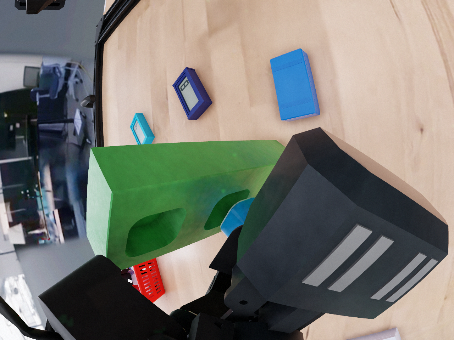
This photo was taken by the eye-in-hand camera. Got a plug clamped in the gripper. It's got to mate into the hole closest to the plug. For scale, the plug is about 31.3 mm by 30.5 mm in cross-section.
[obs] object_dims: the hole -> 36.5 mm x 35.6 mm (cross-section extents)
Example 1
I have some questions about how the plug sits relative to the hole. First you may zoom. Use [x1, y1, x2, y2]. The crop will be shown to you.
[170, 140, 290, 260]
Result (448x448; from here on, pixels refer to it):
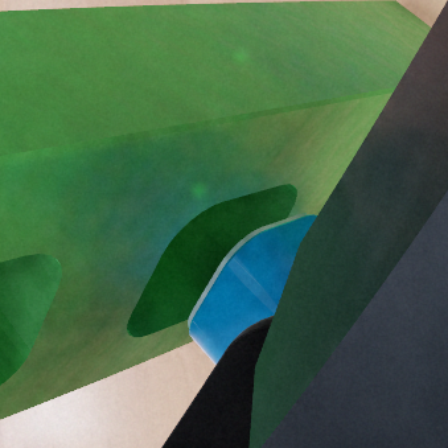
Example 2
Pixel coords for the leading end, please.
(247, 268)
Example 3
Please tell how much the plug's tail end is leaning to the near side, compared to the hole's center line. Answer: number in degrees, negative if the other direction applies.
-1
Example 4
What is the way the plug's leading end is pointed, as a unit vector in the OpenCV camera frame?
[-0.66, -0.60, 0.46]
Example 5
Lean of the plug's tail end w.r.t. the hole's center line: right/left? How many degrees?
1 degree right
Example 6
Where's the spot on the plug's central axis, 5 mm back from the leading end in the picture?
(263, 284)
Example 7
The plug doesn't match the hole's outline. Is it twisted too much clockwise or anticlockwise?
clockwise
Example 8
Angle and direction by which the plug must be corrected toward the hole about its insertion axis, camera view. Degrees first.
2° counterclockwise
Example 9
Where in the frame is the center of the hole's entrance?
(214, 262)
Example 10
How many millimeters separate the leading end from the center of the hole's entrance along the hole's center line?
1.3 mm
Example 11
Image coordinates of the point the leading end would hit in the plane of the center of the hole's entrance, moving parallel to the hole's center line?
(243, 263)
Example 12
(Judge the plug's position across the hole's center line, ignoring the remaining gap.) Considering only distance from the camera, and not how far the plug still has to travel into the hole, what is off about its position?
It is too far from the camera
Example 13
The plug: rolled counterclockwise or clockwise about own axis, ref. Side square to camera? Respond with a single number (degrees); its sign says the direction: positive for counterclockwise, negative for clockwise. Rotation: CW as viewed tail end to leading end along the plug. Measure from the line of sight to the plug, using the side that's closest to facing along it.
36
